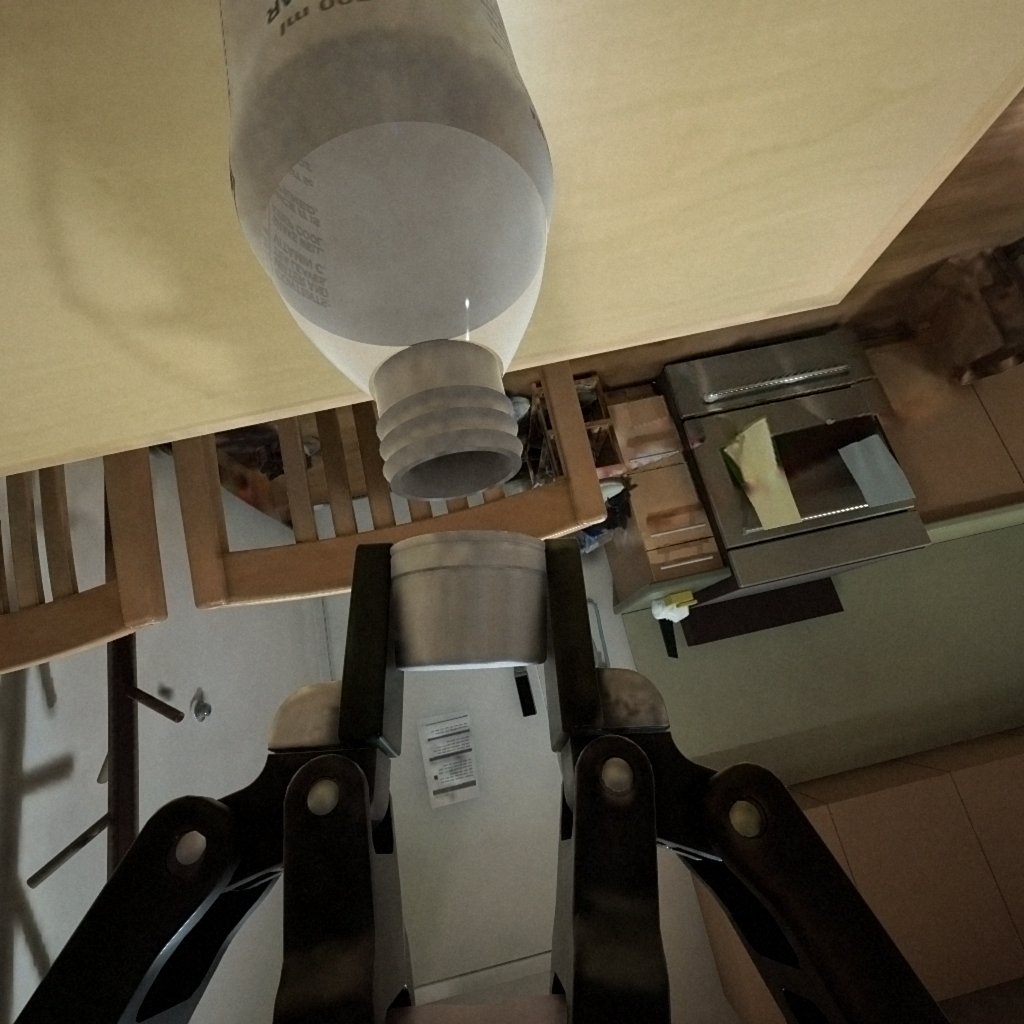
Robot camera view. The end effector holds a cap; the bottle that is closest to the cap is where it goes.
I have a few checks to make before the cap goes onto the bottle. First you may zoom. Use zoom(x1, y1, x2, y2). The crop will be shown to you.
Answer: zoom(250, 350, 600, 700)
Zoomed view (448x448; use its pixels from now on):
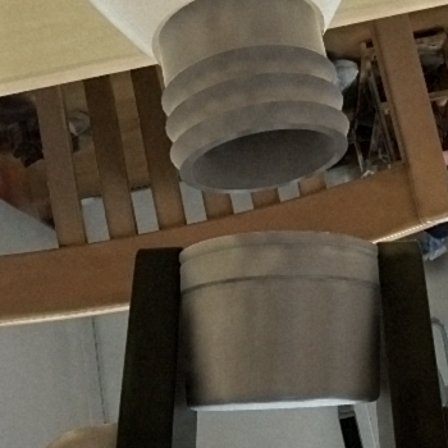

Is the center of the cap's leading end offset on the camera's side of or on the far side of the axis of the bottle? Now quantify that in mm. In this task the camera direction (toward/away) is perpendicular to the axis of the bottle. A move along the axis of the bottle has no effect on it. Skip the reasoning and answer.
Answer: far side, 14 mm

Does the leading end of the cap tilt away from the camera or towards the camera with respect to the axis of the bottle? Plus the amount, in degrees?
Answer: 0°

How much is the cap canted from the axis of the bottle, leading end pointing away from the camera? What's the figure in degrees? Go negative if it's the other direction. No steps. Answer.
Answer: 0

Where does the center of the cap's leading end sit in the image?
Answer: [280, 257]

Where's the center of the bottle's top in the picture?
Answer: [265, 162]

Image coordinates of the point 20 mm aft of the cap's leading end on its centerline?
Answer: [284, 383]

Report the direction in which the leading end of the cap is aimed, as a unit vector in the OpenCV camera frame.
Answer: [-0.05, -0.95, 0.30]

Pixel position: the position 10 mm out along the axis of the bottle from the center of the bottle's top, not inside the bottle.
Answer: [278, 225]

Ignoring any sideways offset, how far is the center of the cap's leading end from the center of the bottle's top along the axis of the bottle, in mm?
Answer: 11 mm

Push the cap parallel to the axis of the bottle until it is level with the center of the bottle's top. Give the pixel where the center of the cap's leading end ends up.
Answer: [268, 193]
